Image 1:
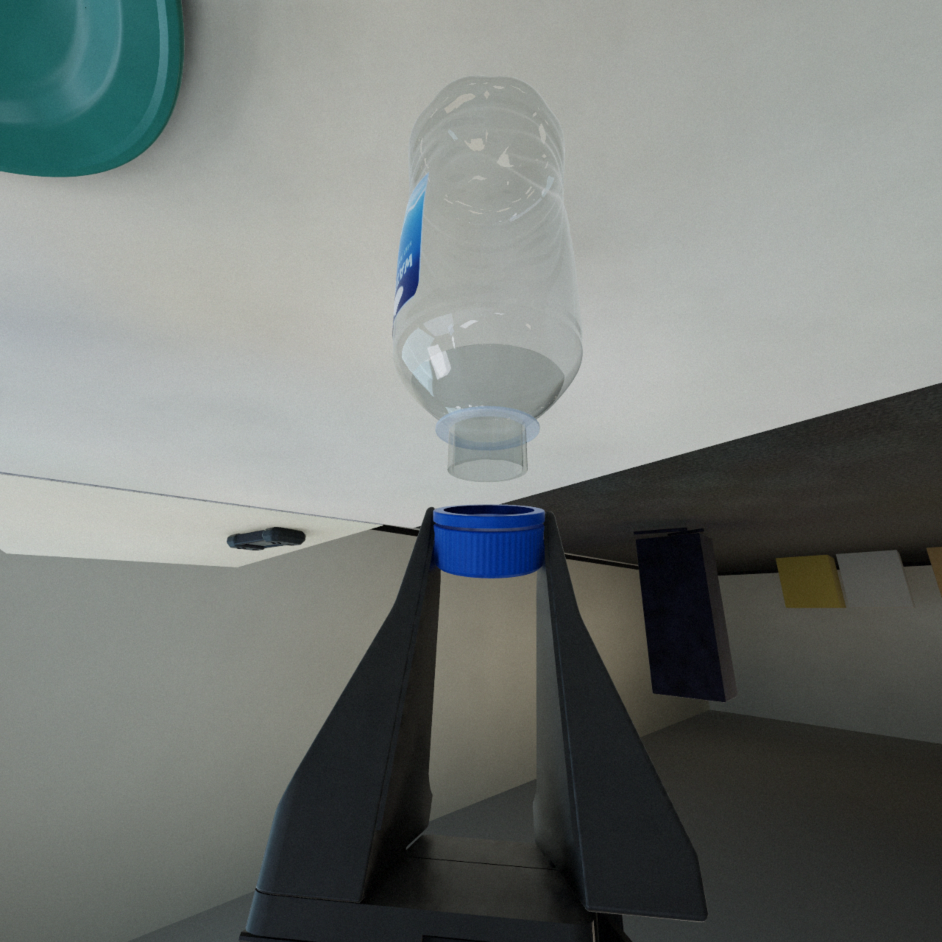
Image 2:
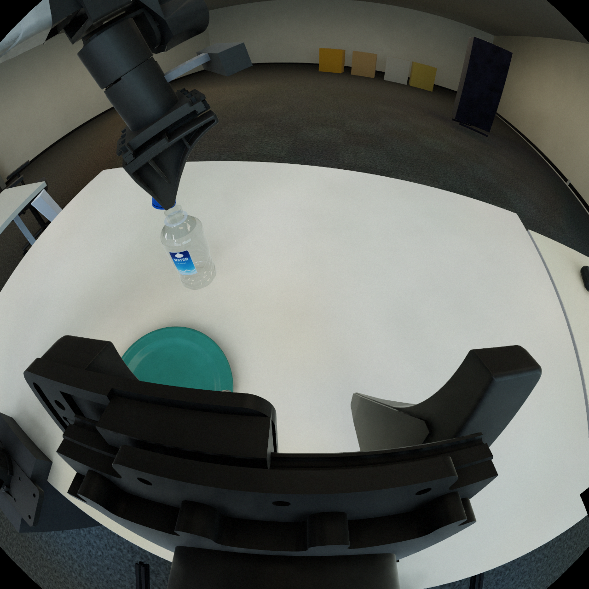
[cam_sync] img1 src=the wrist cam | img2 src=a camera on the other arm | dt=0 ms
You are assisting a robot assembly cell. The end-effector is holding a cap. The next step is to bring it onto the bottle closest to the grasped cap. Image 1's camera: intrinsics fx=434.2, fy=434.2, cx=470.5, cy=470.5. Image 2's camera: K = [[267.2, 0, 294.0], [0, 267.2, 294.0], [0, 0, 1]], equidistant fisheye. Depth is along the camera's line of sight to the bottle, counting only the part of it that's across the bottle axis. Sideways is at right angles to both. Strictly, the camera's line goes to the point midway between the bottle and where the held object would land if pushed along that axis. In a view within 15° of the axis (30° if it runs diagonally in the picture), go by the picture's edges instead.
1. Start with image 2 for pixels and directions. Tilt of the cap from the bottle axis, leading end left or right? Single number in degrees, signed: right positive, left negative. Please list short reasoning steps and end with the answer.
Leading end at [163, 203]
10 mm back along its center line: [164, 196]
If it were straight, that would be at [161, 197]
The difference has a component of 2.7 px right
At about 0.83 px/mm, that's 2.7 / 0.83 = 3.3 mm
Its back end leans asin(3.3 / 10) = 19° that way, so its leading end points left
=> -19
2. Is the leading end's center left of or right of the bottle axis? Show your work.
Leading end at [163, 203], bottle at [172, 210]
Gap along the axis ≈ 13.6 mm
Pushed straight on, it lands at [167, 212]
Its miss has a component of 6.2 px left
Scale that way ≈ 0.79 px/mm
Offset = 6.2 / 0.79 = 7.8 mm
=> Left
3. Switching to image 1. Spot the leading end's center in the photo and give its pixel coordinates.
[488, 509]
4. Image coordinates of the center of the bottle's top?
[487, 470]
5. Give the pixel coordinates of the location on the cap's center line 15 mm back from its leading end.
[488, 564]
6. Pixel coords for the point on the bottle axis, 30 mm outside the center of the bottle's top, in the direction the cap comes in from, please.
[488, 573]
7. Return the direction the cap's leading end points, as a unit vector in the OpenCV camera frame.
[0.00, -1.00, -0.02]
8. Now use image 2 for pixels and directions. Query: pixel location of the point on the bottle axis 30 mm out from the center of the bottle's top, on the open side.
[165, 190]
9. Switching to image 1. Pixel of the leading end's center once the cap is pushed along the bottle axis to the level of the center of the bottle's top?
[488, 462]
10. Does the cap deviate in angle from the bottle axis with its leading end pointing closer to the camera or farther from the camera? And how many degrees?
Closer, 19 deg
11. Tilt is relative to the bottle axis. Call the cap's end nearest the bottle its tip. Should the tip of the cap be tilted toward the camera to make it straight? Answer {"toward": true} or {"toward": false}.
{"toward": false}
